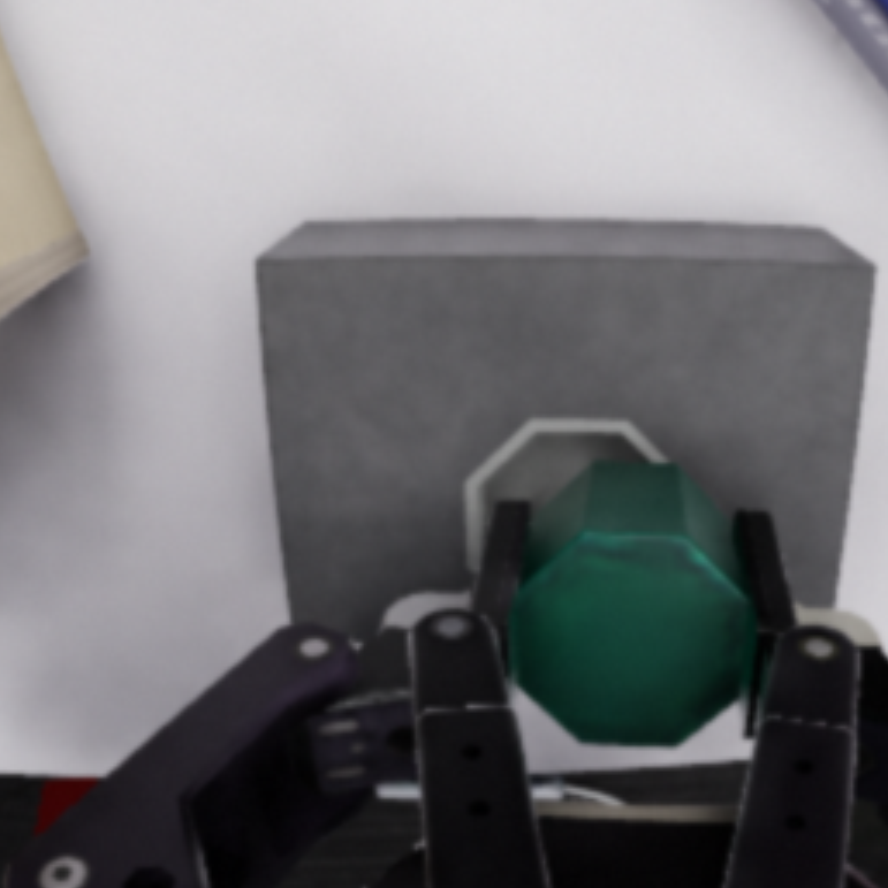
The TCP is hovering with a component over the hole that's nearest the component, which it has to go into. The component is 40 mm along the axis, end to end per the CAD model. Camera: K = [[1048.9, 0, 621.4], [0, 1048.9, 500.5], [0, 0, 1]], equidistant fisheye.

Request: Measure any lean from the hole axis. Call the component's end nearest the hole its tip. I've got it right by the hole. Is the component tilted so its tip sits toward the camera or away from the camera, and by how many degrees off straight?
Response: Tip away from the camera, 6°

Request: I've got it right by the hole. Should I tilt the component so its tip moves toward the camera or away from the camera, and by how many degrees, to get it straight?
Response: Tip toward the camera, 6°

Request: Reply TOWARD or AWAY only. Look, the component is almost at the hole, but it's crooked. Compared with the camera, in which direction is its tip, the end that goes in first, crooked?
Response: AWAY

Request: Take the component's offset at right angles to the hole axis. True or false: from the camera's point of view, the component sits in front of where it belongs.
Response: False

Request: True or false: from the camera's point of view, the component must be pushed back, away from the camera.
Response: False

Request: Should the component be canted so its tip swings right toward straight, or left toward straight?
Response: Left

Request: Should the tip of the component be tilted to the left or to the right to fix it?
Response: The tip should be tilted to the left.

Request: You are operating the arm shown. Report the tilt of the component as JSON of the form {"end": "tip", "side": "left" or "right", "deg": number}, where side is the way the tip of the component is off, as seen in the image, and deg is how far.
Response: {"end": "tip", "side": "right", "deg": 4}

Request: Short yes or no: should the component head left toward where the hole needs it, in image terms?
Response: Yes

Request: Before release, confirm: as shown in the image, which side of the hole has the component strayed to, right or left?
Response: Right

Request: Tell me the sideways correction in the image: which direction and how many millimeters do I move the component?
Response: Left, 9.7 mm
